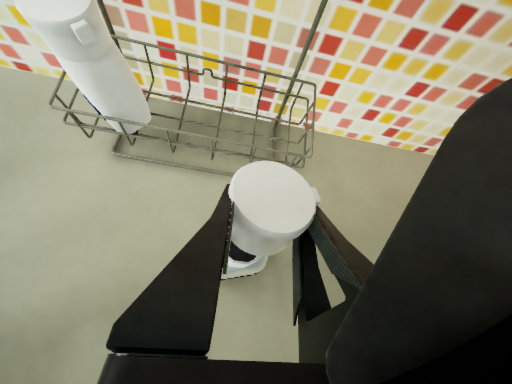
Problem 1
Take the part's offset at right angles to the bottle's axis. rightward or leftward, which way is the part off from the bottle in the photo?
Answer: rightward

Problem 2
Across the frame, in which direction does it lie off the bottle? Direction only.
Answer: right

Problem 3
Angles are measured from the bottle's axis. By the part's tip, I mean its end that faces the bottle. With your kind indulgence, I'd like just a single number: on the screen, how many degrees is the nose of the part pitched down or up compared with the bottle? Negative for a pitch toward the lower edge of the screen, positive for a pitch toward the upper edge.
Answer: -11.4°

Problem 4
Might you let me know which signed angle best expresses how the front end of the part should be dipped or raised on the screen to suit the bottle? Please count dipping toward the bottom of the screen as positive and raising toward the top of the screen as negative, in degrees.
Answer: -11.4°

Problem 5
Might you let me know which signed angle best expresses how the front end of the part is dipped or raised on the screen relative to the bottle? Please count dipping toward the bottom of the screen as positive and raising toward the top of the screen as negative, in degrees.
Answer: +11.4°

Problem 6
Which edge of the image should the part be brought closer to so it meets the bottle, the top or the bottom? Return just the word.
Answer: bottom

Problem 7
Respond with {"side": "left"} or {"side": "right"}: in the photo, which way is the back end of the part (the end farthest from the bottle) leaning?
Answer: {"side": "right"}
